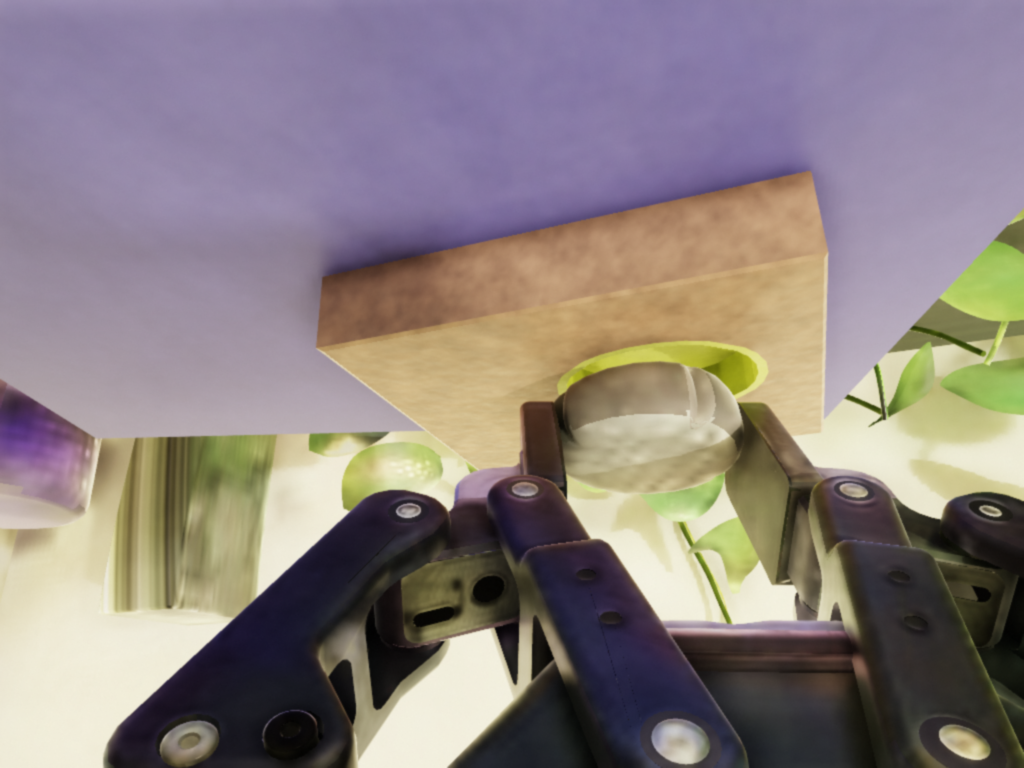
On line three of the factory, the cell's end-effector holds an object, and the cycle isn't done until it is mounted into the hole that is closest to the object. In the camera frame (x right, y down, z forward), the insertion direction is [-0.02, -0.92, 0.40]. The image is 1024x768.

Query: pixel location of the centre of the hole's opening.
(660, 383)
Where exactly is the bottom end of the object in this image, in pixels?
(638, 401)
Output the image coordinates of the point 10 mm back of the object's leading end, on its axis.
(643, 440)
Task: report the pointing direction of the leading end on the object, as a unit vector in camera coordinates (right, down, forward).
[0.00, -0.82, 0.58]
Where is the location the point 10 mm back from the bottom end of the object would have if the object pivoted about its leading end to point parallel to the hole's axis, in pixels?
(642, 444)
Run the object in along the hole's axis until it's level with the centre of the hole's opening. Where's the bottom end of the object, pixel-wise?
(637, 379)
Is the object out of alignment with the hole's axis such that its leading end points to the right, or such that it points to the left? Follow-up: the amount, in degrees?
1° left
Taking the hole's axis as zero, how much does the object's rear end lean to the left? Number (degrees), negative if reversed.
-1
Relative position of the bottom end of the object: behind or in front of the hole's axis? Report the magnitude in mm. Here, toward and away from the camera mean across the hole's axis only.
3 mm in front
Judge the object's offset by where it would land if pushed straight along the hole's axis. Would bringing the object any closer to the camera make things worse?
Yes
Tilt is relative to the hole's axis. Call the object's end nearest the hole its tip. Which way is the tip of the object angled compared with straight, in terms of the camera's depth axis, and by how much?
Away from the camera, 12°
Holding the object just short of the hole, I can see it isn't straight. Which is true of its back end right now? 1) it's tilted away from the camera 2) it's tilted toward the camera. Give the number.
2
